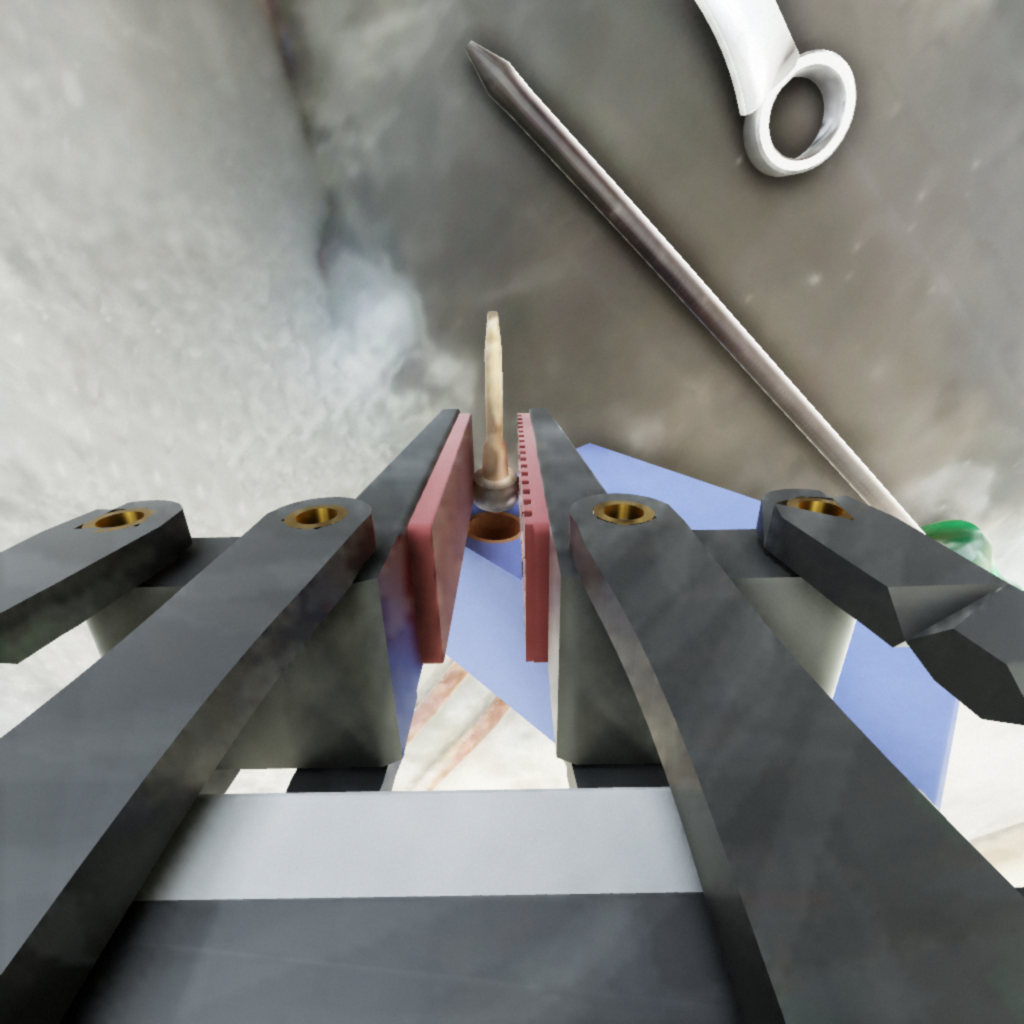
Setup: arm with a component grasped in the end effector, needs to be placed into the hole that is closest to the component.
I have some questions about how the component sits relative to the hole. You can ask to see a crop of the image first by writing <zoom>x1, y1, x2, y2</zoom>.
<zoom>330, 260, 650, 580</zoom>
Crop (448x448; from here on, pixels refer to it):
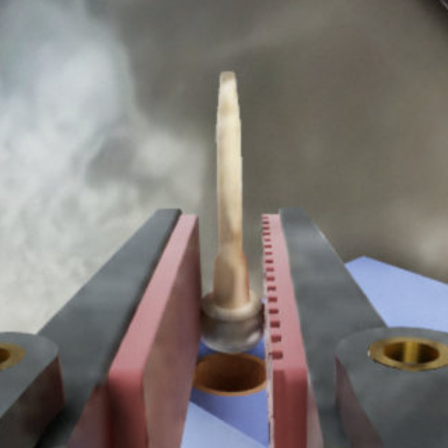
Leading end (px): [232, 342]
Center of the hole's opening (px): [230, 373]
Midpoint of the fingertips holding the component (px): [231, 274]
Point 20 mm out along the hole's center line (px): [232, 273]
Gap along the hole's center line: 4 mm
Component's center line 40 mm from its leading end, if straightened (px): [236, 123]
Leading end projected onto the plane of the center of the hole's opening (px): [231, 359]
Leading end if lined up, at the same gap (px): [230, 355]

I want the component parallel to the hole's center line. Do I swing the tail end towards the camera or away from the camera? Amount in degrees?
Away, 11°

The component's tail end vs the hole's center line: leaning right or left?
Left

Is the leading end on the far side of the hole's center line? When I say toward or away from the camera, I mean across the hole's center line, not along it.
Yes

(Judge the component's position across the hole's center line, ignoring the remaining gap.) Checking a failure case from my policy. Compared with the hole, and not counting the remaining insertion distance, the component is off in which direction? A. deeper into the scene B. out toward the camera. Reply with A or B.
A
